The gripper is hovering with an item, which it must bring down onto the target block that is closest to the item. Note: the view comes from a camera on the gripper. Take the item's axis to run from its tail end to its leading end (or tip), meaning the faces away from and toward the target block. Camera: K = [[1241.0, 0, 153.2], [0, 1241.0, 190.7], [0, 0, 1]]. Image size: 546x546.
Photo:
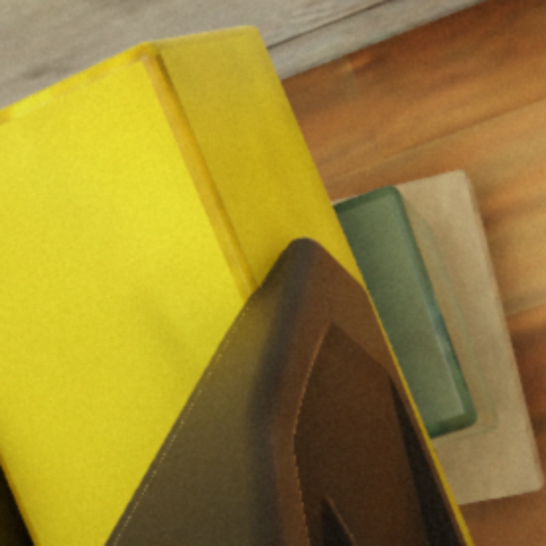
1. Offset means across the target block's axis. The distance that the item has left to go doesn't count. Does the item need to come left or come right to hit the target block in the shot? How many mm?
Right, 4 mm
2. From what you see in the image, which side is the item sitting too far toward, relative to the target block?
The left
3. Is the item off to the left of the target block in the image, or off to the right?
It's off to the left.
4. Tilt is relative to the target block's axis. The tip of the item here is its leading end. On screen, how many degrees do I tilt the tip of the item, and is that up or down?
20°, down
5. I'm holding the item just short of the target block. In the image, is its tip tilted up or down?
Up
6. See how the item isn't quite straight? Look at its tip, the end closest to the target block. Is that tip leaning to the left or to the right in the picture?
Right
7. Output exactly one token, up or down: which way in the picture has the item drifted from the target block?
down
